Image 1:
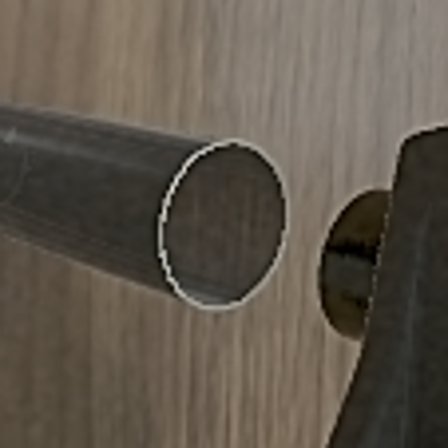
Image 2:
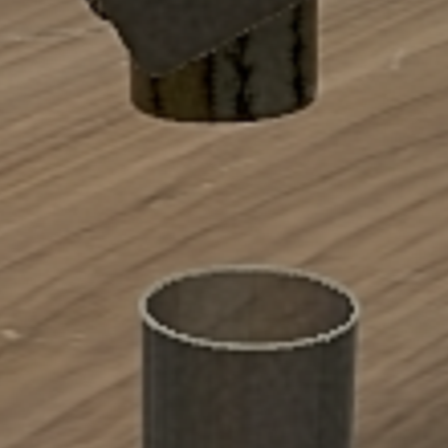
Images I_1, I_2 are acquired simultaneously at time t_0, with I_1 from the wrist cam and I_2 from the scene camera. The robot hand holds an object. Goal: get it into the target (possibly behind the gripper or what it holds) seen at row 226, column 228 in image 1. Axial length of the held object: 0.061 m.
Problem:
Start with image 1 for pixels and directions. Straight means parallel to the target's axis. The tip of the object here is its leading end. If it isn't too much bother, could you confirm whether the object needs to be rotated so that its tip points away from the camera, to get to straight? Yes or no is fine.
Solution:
Yes

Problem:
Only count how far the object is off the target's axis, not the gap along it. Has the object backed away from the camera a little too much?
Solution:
Yes

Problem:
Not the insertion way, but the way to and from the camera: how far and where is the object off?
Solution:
4.2 mm too far from the camera

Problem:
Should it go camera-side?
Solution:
Yes.
